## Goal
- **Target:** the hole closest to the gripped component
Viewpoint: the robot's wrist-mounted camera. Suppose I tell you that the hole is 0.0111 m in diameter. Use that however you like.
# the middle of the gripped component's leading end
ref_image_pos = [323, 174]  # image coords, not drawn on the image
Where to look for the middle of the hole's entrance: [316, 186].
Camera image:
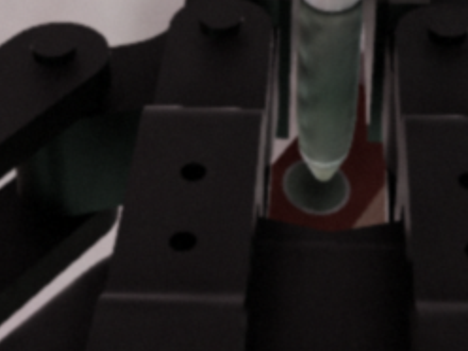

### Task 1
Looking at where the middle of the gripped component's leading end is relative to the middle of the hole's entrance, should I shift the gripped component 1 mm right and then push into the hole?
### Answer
Not yet. That move goes the wrong way. Swing the gripped component's rear end 7.5° right and 8.5° away from the camera, pivoting on its leading end. Shift the gripped component 1 mm left. Then guide it straight in.

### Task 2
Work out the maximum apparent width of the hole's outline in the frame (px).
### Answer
60 px

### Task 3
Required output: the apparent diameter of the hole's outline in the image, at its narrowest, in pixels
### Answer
48 px

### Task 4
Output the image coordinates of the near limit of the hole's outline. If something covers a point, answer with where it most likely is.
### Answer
[309, 209]

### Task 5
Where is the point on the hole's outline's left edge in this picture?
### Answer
[287, 177]

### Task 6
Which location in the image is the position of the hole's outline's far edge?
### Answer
[323, 163]

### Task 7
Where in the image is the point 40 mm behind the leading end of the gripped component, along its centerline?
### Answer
[328, 39]

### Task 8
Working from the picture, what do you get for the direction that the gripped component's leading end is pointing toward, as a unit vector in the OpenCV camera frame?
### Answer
[-0.04, 0.69, 0.72]

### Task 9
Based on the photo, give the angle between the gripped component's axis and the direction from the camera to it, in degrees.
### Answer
31.7°

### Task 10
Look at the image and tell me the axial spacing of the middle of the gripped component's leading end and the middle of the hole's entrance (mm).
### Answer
4 mm

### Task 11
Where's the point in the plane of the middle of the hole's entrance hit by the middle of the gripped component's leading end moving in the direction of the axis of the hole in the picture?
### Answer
[318, 188]

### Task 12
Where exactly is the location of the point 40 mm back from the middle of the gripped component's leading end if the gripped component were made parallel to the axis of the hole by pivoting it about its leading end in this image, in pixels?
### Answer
[368, 21]

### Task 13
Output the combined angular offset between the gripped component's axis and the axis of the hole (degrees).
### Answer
11.4°
